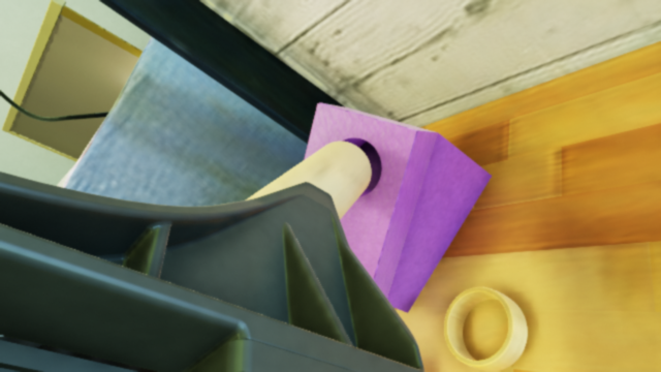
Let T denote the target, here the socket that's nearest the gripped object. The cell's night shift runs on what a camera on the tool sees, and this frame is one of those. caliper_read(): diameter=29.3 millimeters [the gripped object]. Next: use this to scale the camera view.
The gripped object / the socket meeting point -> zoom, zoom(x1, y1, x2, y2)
zoom(300, 110, 410, 220)
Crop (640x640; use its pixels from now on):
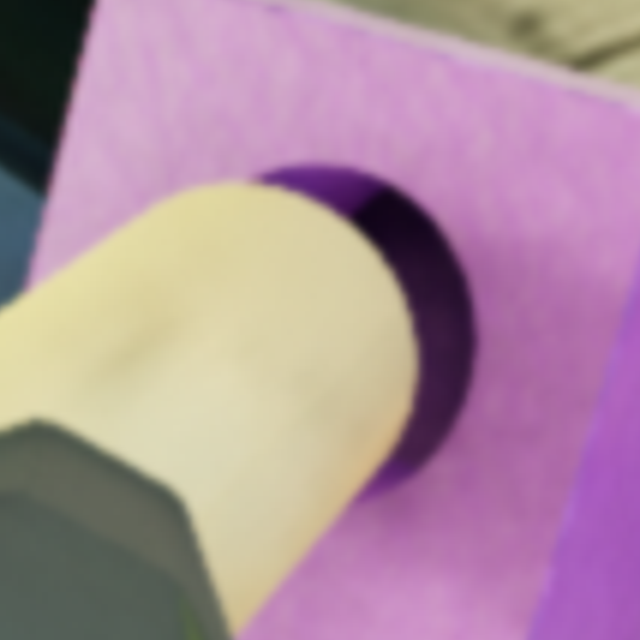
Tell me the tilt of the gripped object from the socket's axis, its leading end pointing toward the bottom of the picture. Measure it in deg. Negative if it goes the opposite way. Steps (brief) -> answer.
Leading end at [252, 349]
20 mm back along its center line: [170, 423]
If it were straight, that would be at [141, 361]
The difference has a component of 64.6 px toward the bottom of the picture
At about 12.8 px/mm, that's 64.6 / 12.8 = 5.0 mm
Its rear end leans asin(5.0 / 20) = 14° that way, so its leading end points toward the top of the picture
Final answer: -14
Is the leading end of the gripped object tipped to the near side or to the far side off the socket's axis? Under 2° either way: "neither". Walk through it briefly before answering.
Leading end at [252, 349]
20 mm back along its center line: [170, 423]
If it were straight, that would be at [141, 361]
The difference has a component of 17.6 px to the near side
At about 11.31 px/mm, that's 17.6 / 11.31 = 1.6 mm
Its rear end leans asin(1.6 / 20) = 5° that way, so its leading end points to the far side
Final answer: Far side
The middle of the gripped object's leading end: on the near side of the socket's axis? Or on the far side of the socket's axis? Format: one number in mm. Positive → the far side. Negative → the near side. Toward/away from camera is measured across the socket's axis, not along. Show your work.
Leading end at [252, 349], socket at [314, 336]
Gap along the axis ≈ 9.7 mm
Pushed straight in, it lands at [299, 343]
Its miss has a component of 15.5 px to the far side
Scale that way ≈ 10.33 px/mm
Offset = 15.5 / 10.33 = 1.5 mm
Final answer: 1.5
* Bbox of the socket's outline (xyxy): [162, 163, 476, 507]
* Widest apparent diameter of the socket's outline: 344 px
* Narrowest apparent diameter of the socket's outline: 312 px
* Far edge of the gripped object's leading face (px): [97, 368]
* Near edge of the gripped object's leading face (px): [415, 328]
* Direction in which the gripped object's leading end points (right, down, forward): [0.35, -0.32, 0.88]
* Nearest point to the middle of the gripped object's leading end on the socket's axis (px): [267, 341]
